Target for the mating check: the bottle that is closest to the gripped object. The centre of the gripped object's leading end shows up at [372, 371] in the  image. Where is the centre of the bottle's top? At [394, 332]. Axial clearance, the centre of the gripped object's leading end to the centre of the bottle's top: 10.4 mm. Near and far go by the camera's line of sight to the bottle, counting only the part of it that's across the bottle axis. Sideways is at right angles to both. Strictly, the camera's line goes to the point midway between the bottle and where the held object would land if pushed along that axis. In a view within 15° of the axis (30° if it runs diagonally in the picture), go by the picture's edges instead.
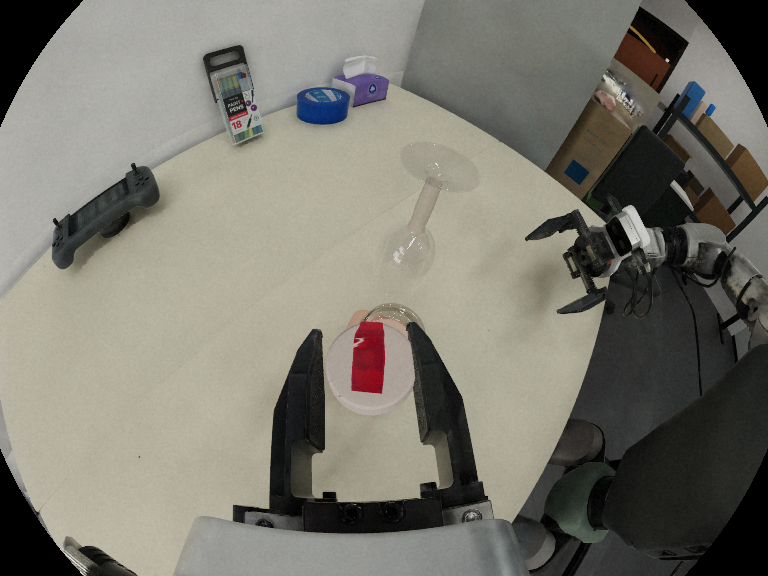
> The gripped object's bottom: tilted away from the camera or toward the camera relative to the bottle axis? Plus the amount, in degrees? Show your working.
Bottom at [372, 371]
10 mm back along its center line: [371, 366]
If it were straight, that would be at [375, 366]
The difference has a component of 2.0 px toward the camera
At about 2.24 px/mm, that's 2.0 / 2.24 = 0.9 mm
Its upper end leans asin(0.9 / 10) = 5° that way, so its bottom points away from the camera
Answer: 5 degrees away

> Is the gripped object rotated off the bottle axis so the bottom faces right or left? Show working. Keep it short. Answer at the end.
Bottom at [372, 371]
10 mm back along its center line: [371, 366]
If it were straight, that would be at [375, 366]
The difference has a component of 3.5 px left
At about 2.37 px/mm, that's 3.5 / 2.37 = 1.5 mm
Its upper end leans asin(1.5 / 10) = 9° that way, so its bottom points right
Answer: right

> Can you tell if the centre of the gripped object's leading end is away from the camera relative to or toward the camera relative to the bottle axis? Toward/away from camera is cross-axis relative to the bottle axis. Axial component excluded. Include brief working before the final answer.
Bottom at [372, 371], bottle at [394, 332]
Gap along the axis ≈ 10.4 mm
Pushed straight on, it lands at [368, 376]
Its miss has a component of 51.6 px toward the camera
Scale that way ≈ 1.84 px/mm
Offset = 51.6 / 1.84 = 28.0 mm
Answer: toward
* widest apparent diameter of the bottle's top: 67 px
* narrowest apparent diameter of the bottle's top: 60 px
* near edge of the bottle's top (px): [378, 359]
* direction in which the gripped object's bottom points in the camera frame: [-0.01, 0.51, 0.86]
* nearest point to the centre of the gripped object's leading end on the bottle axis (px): [399, 324]
